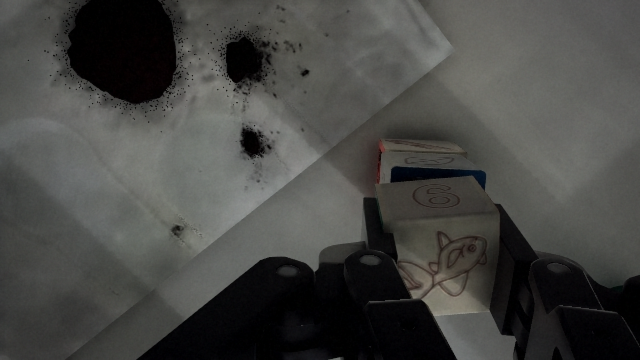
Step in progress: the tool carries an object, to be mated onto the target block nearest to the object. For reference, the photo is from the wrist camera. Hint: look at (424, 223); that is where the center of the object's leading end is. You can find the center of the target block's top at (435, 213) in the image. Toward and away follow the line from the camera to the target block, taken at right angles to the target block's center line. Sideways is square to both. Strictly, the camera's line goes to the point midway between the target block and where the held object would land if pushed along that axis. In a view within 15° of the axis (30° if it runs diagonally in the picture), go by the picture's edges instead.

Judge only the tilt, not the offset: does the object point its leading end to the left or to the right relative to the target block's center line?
right

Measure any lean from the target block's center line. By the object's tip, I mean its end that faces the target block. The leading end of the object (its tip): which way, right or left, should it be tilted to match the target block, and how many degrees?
Left, 3°

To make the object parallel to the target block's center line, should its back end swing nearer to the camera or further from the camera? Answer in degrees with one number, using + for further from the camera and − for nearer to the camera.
-6

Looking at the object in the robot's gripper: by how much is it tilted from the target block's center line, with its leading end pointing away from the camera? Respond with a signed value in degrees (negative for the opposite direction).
-6

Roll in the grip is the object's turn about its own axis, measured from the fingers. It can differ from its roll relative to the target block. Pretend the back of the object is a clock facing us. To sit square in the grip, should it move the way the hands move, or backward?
It should move the way the hands move, 8°.

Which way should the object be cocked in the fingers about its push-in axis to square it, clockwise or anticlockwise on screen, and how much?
clockwise, 8°

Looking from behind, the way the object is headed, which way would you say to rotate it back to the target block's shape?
Clockwise.

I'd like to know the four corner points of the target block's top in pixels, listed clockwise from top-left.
(391, 166), (487, 170), (478, 259), (384, 255)

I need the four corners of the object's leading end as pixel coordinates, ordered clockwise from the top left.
(373, 182), (472, 174), (473, 261), (379, 269)

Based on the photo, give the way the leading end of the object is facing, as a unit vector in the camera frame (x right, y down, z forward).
[0.01, -0.33, 0.94]

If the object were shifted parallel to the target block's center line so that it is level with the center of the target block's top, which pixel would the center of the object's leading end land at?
(423, 221)
